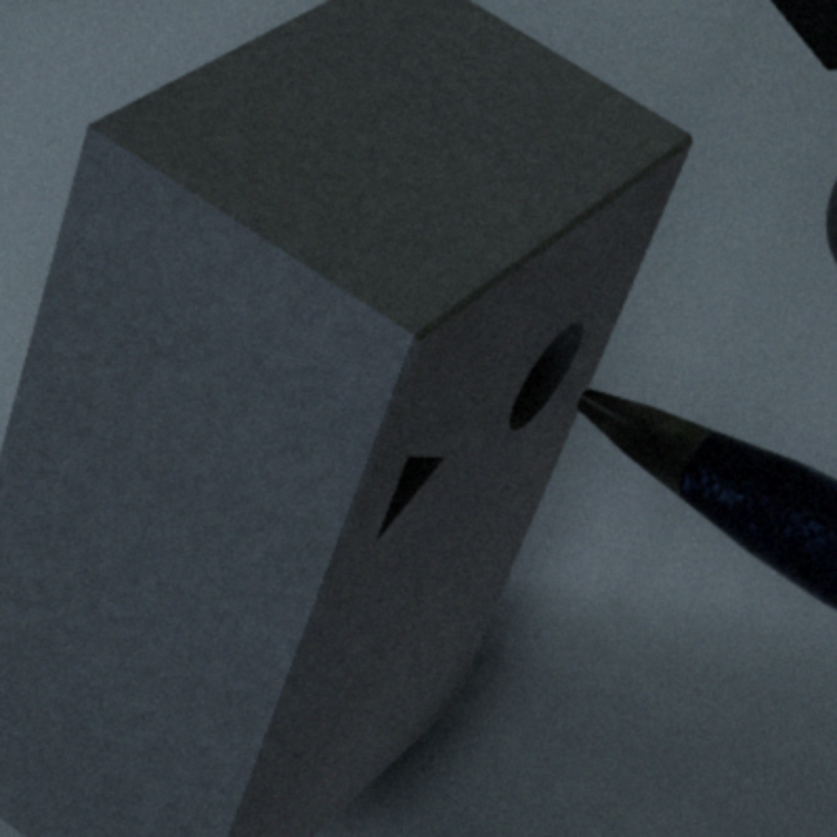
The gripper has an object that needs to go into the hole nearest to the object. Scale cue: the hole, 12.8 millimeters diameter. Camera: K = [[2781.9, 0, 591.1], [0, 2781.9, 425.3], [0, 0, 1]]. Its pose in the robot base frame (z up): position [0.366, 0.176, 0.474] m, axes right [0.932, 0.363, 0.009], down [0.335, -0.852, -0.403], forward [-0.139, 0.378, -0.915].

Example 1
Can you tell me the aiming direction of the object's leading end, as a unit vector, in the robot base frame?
[-0.96, 0.23, -0.14]
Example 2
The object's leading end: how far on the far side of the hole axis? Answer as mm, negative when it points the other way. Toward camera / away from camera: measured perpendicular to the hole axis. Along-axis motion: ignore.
0
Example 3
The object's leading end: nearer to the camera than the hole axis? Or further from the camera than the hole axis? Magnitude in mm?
0 mm
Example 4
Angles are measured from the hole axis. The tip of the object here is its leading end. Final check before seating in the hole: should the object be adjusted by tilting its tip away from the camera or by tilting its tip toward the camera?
It should be adjusted by tilting its tip 8° toward the camera.
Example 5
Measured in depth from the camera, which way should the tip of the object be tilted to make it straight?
Toward the camera
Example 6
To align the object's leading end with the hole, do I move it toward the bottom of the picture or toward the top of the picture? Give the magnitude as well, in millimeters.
0 mm
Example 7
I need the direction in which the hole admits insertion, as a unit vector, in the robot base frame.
[-0.97, 0.24, 0.00]
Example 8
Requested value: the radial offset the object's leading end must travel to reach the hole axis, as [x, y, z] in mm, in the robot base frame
[-0.1, -0.2, 0.3]
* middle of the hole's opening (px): (546, 376)
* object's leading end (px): (584, 399)
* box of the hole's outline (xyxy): [509, 321, 582, 430]
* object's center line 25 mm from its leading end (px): (792, 517)
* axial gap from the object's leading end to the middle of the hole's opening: 4 mm
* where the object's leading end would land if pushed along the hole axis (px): (547, 375)
